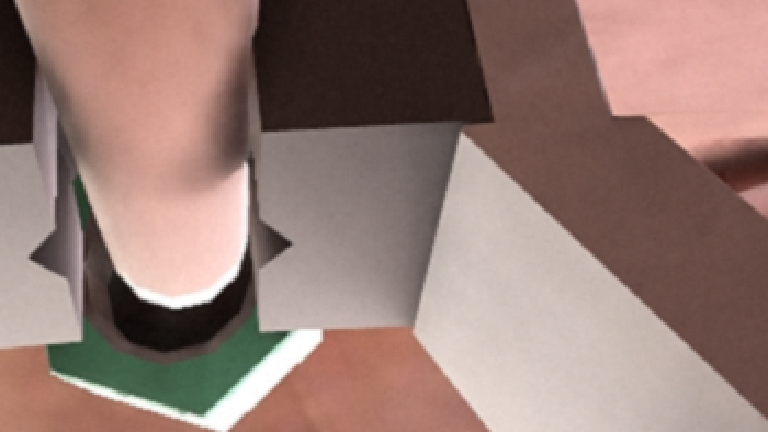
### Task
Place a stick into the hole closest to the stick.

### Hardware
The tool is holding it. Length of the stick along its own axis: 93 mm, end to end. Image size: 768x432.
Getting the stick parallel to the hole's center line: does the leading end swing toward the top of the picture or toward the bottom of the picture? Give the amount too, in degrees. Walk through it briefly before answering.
Leading end at x=178, y=237
50 mm back along its center line: x=145, y=114
If it were straight, that would be at x=56, y=24
The difference has a component of 89.5 px toward the bottom of the picture
At about 20.55 px/mm, that's 89.5 / 20.55 = 4.4 mm
Its tail end leans asin(4.4 / 50) = 5° that way, so its leading end points toward the top of the picture
So: down, 5°
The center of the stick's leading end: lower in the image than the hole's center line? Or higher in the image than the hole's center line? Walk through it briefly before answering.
Leading end at x=178, y=237, hole at x=168, y=263
Gap along the axis ≈ 18.2 mm
Pushed straight in, it lands at x=199, y=274
Its miss has a component of 11.4 px toward the bottom of the picture
Scale that way ≈ 9.86 px/mm
Offset = 11.4 / 9.86 = 1.2 mm
So: lower
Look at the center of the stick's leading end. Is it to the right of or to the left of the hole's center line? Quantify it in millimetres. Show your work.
Leading end at x=178, y=237, hole at x=168, y=263
Gap along the axis ≈ 18.2 mm
Pushed straight in, it lands at x=199, y=274
Its miss has a component of 31.6 px to the right
Scale that way ≈ 9.96 px/mm
Offset = 31.6 / 9.96 = 3.2 mm
So: right, 3.2 mm
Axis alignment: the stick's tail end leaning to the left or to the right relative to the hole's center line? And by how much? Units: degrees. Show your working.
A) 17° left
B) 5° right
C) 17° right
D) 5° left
Leading end at x=178, y=237
50 mm back along its center line: x=145, y=114
If it were straight, that would be at x=56, y=24
The difference has a component of 90.3 px to the right
At about 21.47 px/mm, that's 90.3 / 21.47 = 4.2 mm
Its tail end leans asin(4.2 / 50) = 5° that way, so its leading end points to the left
So: B
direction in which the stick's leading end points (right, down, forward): [-0.02, 0.15, 0.99]
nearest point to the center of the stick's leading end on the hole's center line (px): x=142, y=225
